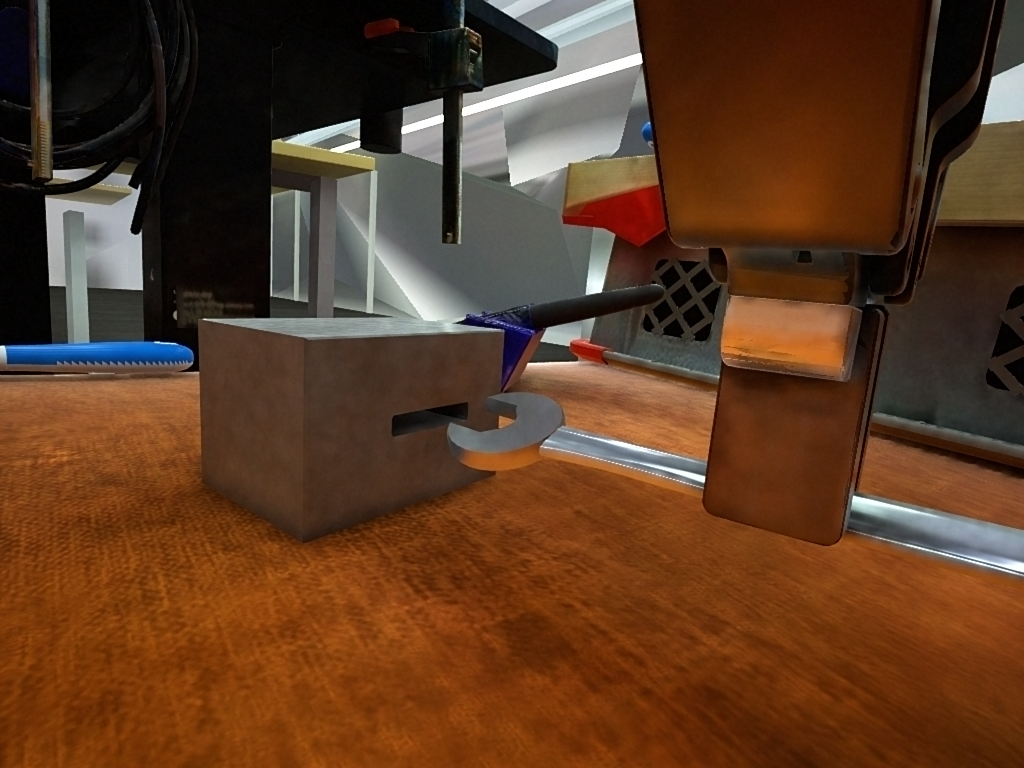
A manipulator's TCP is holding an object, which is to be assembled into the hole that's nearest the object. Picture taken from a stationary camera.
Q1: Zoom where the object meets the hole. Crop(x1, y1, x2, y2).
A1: crop(260, 130, 730, 600)
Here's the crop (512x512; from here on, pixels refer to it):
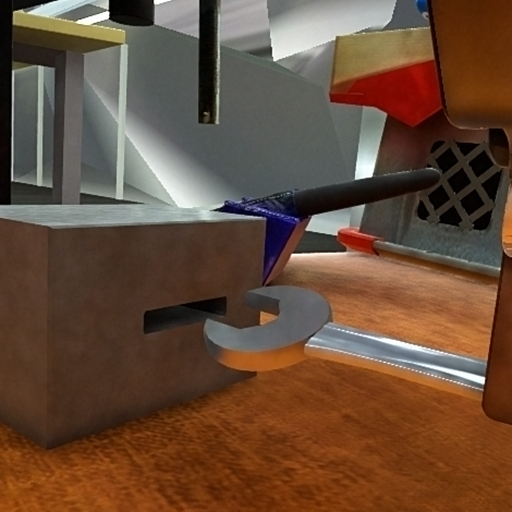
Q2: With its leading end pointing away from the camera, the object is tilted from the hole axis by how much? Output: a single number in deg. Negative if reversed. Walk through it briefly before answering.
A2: Leading end at [224, 313]
50 mm back along its center line: [422, 363]
If it were straight, that would be at [424, 362]
The difference has a component of 1.2 px toward the camera
At about 1.96 px/mm, that's 1.2 / 1.96 = 0.6 mm
Its back end leans asin(0.6 / 50) = 1° that way, so its leading end points away from the camera
=> 1
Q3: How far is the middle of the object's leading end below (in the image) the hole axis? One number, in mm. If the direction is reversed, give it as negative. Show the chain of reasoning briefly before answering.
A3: Leading end at [224, 313], hole at [188, 313]
Gap along the axis ≈ 13.9 mm
Pushed straight in, it lands at [181, 303]
Its miss has a component of 8.8 px up in the image
Scale that way ≈ 4.03 px/mm
Offset = 8.8 / 4.03 = 2.2 mm
=> -2.2
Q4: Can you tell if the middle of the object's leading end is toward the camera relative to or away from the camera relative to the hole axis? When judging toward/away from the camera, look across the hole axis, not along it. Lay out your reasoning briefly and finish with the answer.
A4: Leading end at [224, 313], hole at [188, 313]
Gap along the axis ≈ 13.9 mm
Pushed straight in, it lands at [181, 303]
Its miss has a component of 9.1 px toward the camera
Scale that way ≈ 2.73 px/mm
Offset = 9.1 / 2.73 = 3.3 mm
=> Toward
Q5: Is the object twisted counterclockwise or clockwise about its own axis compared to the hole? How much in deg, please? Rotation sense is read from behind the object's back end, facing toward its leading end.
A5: Counterclockwise, 21°
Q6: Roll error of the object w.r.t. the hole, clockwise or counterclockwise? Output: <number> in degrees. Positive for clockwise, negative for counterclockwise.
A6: -21
